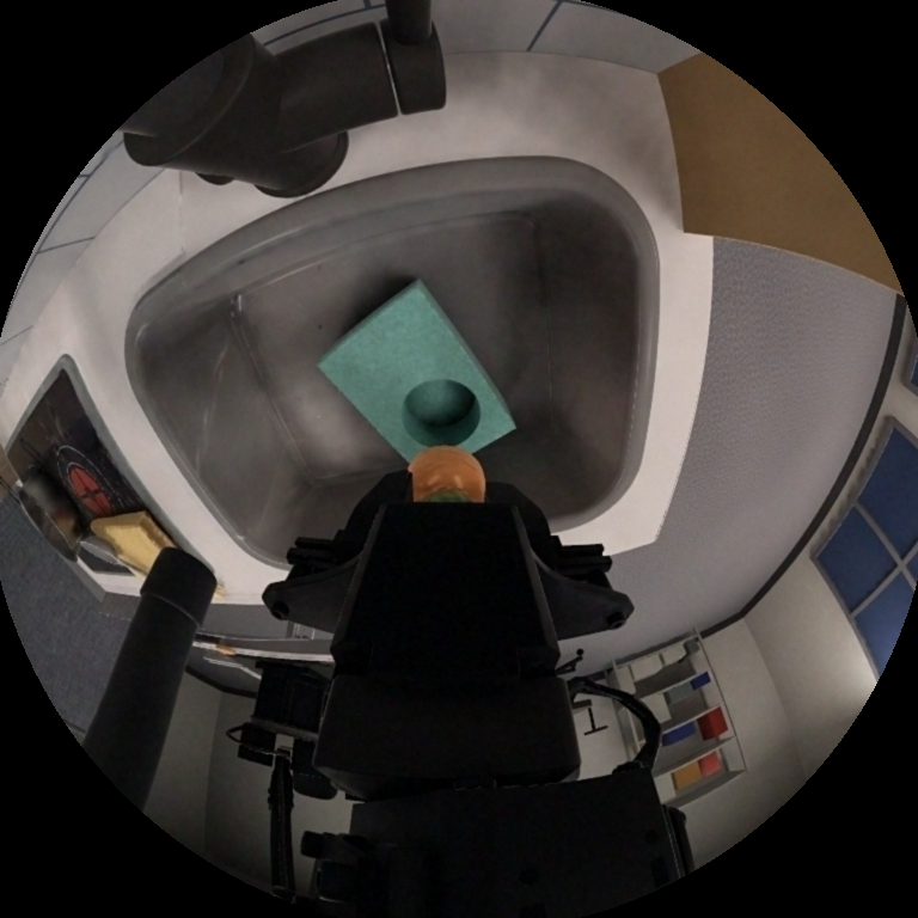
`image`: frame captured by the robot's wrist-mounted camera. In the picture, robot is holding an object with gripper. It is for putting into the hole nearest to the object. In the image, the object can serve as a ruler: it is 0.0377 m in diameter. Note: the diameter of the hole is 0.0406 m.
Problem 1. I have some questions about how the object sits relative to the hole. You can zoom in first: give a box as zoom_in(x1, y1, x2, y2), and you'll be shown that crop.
zoom_in(340, 370, 560, 590)
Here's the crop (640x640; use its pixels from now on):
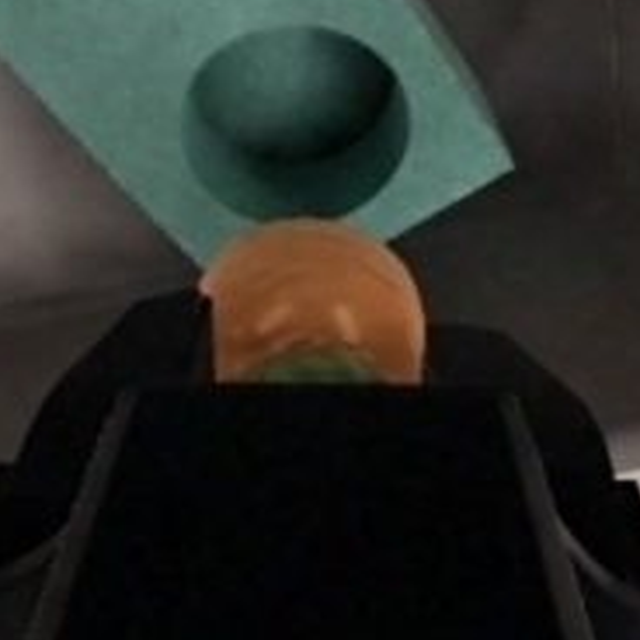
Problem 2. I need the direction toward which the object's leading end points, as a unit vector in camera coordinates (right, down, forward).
[-0.07, -0.46, 0.89]
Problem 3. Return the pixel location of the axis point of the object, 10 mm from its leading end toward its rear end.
[308, 349]
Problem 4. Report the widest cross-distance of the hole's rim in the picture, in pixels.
231
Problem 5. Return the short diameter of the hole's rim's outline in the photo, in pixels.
201
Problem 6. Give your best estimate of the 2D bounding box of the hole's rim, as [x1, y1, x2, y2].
[179, 25, 410, 226]
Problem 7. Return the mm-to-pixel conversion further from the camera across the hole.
5.0
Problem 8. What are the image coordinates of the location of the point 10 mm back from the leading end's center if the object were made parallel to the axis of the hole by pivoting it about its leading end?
[309, 357]
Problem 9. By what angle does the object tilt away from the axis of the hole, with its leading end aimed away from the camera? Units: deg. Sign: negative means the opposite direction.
9
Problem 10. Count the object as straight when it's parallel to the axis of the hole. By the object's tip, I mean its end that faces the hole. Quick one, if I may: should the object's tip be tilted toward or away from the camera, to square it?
Toward
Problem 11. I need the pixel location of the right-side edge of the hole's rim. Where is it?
[411, 123]
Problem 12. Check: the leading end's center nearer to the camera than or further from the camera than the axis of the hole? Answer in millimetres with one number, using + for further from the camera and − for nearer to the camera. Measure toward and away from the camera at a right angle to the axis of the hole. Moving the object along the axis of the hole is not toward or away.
21.6
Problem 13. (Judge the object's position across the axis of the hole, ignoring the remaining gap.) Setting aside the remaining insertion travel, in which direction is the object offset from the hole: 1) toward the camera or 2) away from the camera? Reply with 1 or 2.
2
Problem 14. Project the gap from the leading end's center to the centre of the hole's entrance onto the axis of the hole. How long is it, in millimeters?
24.7 mm
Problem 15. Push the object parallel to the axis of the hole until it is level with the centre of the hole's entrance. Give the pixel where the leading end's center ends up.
[300, 231]
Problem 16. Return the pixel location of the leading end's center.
[306, 317]
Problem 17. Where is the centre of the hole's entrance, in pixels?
[294, 130]
